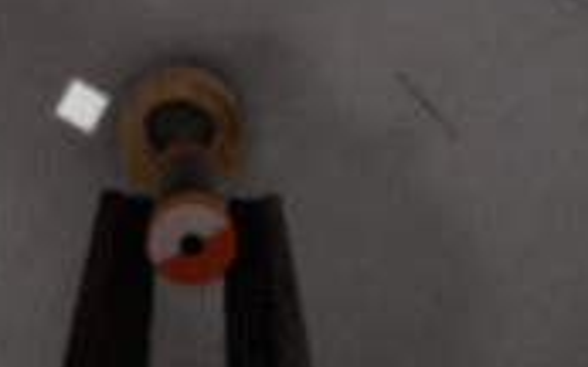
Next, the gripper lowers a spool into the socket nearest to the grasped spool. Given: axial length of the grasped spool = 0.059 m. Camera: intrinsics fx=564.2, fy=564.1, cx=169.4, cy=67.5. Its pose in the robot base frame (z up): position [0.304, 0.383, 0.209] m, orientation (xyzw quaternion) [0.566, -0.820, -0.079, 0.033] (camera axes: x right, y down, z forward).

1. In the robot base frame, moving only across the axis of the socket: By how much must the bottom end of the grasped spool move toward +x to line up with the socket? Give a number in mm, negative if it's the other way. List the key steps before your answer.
Move to the right ≈ -2.7 mm, along [-0.39, -0.92, 0.00]
Move further from the camera ≈ -2.0 mm, along [-0.92, 0.39, 0.00]
x: -2.7 × -0.39 + -2.0 × -0.92 = 2.9 mm
So: 2.9

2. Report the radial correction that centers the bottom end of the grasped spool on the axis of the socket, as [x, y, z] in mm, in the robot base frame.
[2.9, 1.7, 0.0]

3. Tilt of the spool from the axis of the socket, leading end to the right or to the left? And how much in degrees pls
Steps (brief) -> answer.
Leading end at (186, 170)
50 mm back along its center line: (190, 229)
If it were straight, that would be at (184, 252)
The difference has a component of 5.0 px to the right
At about 4.71 px/mm, that's 5.0 / 4.71 = 1.1 mm
Its rear end leans asin(1.1 / 50) = 1° that way, so its leading end points to the left
So: 1° left

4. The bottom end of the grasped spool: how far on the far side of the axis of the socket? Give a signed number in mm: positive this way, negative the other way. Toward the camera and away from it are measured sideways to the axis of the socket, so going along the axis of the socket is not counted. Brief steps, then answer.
Leading end at (186, 170), socket at (179, 138)
Gap along the axis ≈ 26.6 mm
Pushed straight in, it lands at (186, 144)
Its miss has a component of 5.5 px further from the camera
Scale that way ≈ 2.78 px/mm
Offset = 5.5 / 2.78 = 2.0 mm
So: 2.0

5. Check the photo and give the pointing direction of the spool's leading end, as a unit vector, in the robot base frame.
[-0.08, 0.06, -0.99]

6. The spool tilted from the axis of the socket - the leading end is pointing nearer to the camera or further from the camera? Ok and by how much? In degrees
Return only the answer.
6° further

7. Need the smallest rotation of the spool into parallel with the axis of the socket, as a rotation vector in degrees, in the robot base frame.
[-3, -5, 0]
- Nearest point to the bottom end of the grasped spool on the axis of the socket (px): (177, 164)
